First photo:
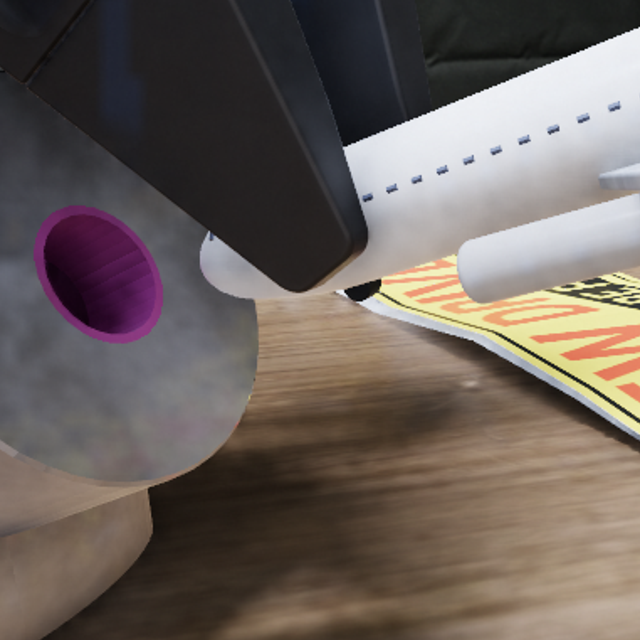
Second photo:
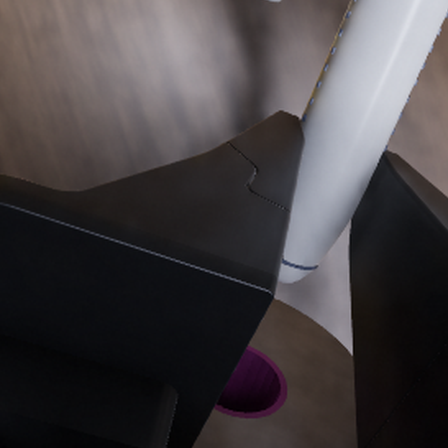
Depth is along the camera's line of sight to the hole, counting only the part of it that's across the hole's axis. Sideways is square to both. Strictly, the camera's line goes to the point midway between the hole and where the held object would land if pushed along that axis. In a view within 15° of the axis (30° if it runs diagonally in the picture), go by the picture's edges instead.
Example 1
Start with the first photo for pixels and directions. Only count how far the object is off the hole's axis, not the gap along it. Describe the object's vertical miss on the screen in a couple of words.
Too far down

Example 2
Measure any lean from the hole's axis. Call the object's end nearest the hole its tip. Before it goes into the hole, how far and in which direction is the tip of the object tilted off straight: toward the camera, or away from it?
2° away from the camera

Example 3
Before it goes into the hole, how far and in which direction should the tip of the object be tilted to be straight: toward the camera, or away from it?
2° toward the camera

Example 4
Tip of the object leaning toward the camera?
No

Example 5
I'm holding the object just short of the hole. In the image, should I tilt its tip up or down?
Down

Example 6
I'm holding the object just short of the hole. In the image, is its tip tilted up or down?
Up
